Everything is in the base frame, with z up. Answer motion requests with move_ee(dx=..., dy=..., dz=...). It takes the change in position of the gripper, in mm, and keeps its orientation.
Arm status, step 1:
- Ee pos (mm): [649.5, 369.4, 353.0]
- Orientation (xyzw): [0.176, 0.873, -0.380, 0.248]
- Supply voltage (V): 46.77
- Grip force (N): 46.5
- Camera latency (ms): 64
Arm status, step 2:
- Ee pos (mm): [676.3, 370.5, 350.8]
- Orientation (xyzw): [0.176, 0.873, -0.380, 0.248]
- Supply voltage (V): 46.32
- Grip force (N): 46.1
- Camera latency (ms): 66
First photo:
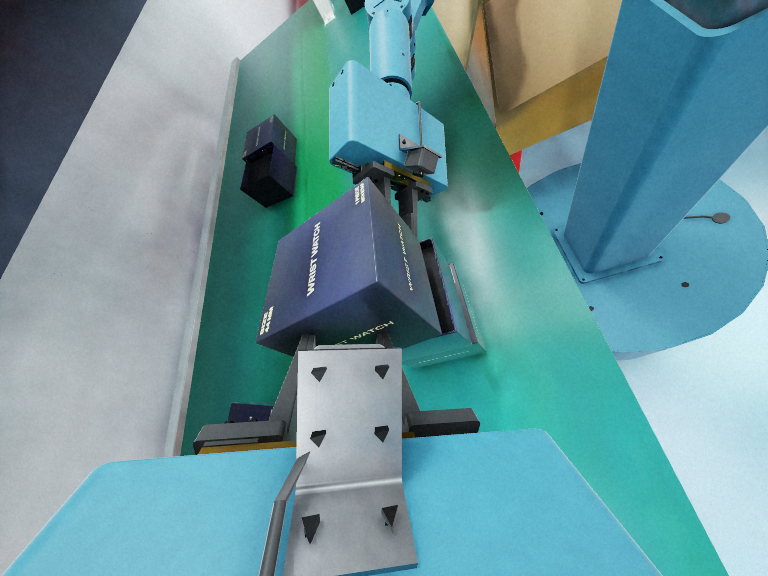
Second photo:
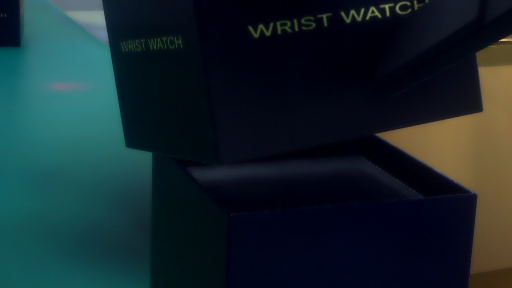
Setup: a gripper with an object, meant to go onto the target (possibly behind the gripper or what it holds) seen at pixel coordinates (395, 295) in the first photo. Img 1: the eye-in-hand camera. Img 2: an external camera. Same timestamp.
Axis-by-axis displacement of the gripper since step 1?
[26.8, 1.1, -2.2]
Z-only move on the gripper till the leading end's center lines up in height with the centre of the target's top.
move_ee(dx=0.0, dy=0.0, dz=-15.3)
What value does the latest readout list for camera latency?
66 ms
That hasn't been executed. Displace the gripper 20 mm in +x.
move_ee(dx=20.0, dy=0.0, dz=0.0)
